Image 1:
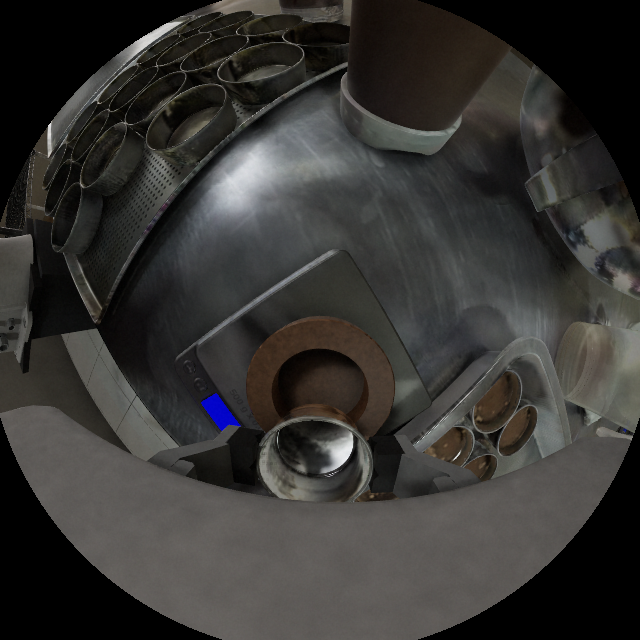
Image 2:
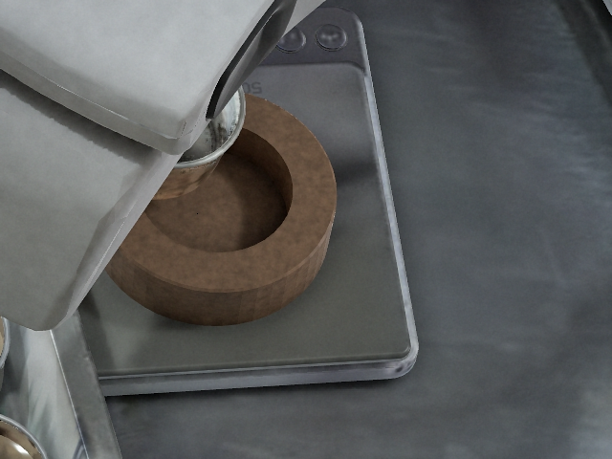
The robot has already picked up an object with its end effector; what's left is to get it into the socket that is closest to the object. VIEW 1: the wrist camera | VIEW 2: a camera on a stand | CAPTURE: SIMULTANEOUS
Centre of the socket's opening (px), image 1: (319, 396)
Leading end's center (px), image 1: (315, 443)
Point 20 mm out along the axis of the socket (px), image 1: (318, 418)
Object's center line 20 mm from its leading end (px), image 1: (314, 465)
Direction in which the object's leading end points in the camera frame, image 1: [0.01, 0.09, 1.00]
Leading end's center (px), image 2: (149, 139)
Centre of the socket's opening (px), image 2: (215, 186)
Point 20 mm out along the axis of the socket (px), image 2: (221, 144)
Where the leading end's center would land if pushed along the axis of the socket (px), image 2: (148, 151)
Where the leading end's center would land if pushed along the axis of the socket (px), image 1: (316, 436)

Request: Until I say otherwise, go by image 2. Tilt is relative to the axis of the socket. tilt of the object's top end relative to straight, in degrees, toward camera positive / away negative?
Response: +4°

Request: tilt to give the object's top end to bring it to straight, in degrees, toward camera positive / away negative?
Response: -4°

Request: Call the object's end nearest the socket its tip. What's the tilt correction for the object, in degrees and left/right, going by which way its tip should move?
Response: 9° right

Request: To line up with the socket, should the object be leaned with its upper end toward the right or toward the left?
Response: Its upper end should be leaned toward the left.

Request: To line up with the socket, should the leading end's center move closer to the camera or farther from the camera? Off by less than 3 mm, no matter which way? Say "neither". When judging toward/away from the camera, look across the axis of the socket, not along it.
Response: Closer

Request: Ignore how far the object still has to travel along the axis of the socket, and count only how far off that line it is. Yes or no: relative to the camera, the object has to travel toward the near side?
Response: Yes

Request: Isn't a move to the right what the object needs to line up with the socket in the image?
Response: Yes

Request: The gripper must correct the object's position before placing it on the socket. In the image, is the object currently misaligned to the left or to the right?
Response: To the left
